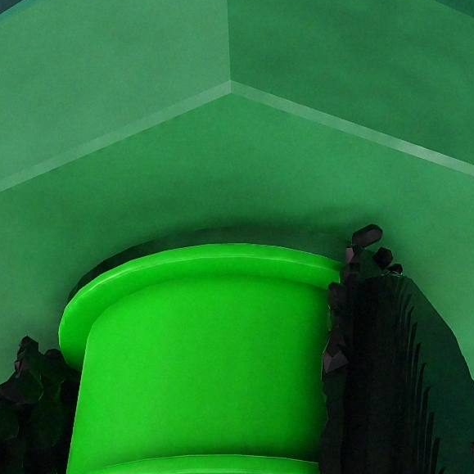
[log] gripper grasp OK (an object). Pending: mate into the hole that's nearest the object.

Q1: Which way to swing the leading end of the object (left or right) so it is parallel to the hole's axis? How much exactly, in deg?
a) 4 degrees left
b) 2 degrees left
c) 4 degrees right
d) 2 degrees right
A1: a

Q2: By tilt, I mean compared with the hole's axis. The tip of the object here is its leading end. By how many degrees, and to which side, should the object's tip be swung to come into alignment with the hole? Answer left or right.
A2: 4 degrees, left

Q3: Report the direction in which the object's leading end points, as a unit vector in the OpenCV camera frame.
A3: [0.02, -0.76, 0.65]

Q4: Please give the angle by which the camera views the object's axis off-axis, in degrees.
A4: 60 degrees

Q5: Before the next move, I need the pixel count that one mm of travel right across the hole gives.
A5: 9.6

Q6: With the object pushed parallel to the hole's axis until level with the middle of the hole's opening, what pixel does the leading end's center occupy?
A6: (239, 298)

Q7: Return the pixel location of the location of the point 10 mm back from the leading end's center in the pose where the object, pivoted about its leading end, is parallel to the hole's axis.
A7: (244, 432)

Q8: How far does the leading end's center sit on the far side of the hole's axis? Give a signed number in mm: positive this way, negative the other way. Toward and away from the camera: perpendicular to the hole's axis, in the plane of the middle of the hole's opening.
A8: -5

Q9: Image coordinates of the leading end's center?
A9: (240, 332)

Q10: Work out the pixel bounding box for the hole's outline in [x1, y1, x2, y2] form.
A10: [64, 226, 411, 390]

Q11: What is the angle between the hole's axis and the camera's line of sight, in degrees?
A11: 63 degrees

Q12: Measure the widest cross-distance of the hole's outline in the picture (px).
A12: 347 px

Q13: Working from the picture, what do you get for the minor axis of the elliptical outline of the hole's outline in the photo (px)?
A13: 162 px

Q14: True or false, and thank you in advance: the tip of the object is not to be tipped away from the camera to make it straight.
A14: True

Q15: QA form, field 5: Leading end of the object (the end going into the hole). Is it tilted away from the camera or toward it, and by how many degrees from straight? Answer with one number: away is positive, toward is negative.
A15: 3°

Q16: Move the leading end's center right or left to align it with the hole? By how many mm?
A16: 0 mm

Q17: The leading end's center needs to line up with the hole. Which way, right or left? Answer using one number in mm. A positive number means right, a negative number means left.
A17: 0

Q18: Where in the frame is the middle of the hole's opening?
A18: (239, 320)

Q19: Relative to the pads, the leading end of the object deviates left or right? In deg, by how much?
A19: Left, 1 degree
